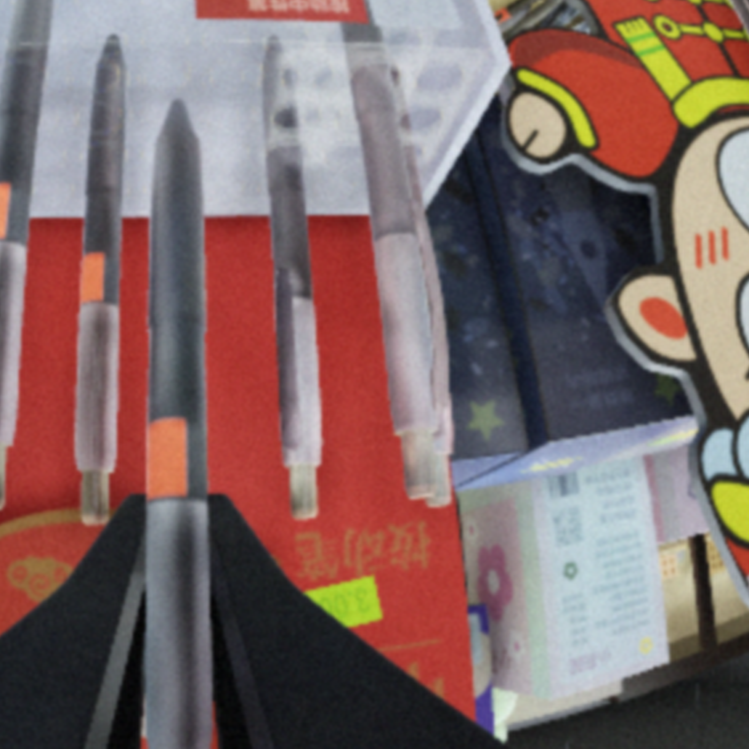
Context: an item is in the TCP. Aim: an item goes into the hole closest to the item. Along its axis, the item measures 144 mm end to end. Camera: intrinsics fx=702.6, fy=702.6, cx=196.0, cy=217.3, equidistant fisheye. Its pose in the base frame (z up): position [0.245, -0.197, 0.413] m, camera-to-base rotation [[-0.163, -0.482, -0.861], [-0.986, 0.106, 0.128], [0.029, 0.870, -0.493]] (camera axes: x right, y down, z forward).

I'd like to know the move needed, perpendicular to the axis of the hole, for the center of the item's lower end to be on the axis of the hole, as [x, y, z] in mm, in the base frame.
[-0.9, 3.3, 0.0]

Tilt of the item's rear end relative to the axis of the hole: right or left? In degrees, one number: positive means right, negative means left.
-1

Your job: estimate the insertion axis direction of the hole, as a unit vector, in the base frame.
[0.00, 0.00, -1.00]

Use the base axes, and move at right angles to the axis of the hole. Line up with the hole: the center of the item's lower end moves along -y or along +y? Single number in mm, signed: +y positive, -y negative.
3.3

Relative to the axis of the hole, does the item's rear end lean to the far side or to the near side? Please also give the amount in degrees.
Near side, 7°

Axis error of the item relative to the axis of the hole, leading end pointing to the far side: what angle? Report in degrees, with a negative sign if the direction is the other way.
7

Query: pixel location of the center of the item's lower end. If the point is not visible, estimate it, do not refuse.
(177, 102)

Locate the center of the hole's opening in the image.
(164, 76)

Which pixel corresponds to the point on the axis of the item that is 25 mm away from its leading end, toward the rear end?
(177, 187)

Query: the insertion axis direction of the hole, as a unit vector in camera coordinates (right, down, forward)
[-0.03, -0.87, 0.49]

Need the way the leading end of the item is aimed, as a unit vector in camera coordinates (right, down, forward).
[-0.01, -0.80, 0.59]

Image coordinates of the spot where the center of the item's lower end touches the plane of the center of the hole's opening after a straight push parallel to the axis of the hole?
(177, 72)

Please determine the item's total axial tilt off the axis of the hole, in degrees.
7°
